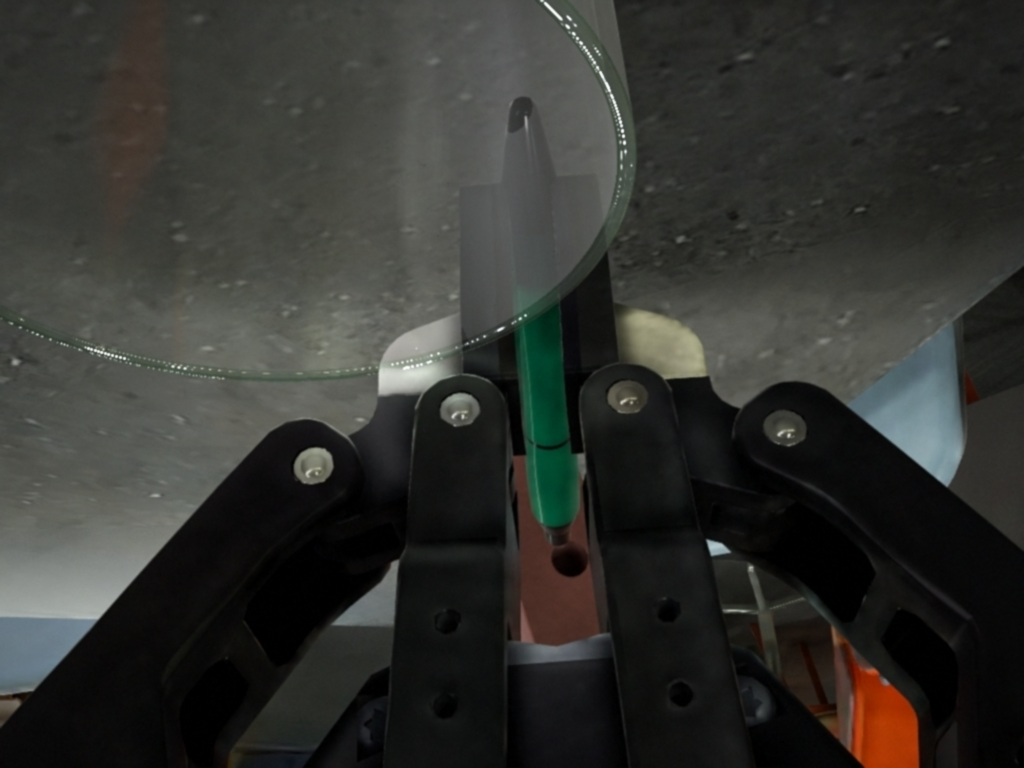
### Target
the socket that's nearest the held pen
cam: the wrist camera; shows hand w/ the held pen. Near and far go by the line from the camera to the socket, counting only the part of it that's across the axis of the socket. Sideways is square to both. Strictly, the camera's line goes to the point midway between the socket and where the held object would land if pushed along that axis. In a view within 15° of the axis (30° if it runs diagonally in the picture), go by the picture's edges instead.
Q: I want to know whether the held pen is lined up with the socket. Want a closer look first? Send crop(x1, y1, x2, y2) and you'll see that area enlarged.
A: crop(430, 440, 630, 640)
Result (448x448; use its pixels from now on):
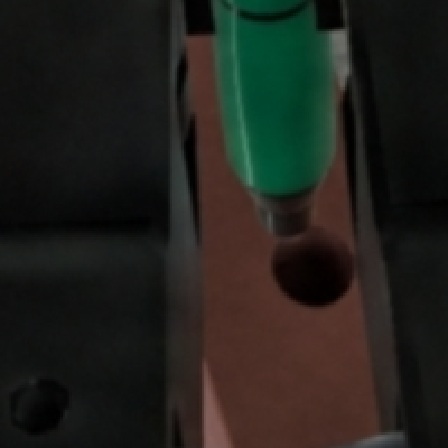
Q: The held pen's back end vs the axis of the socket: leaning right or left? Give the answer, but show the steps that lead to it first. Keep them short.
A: Leading end at [286, 214]
30 mm back along its center line: [276, 90]
If it were straight, that would be at [333, 115]
The difference has a component of 62.4 px left
At about 9.85 px/mm, that's 62.4 / 9.85 = 6.3 mm
Its back end leans asin(6.3 / 30) = 12° that way, so its leading end points right
Answer: Left
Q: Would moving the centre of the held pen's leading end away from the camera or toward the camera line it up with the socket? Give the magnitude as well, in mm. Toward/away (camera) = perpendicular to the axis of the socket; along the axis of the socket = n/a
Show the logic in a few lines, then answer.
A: Leading end at [286, 214], socket at [313, 265]
Gap along the axis ≈ 33.4 mm
Pushed straight in, it lands at [243, 304]
Its miss has a component of 66.9 px toward the camera
Scale that way ≈ 7.51 px/mm
Offset = 66.9 / 7.51 = 8.9 mm
Answer: 8.9 mm away
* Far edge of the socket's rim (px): [330, 230]
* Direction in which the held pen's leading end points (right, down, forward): [0.07, 0.55, 0.83]
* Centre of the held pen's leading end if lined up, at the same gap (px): [362, 172]
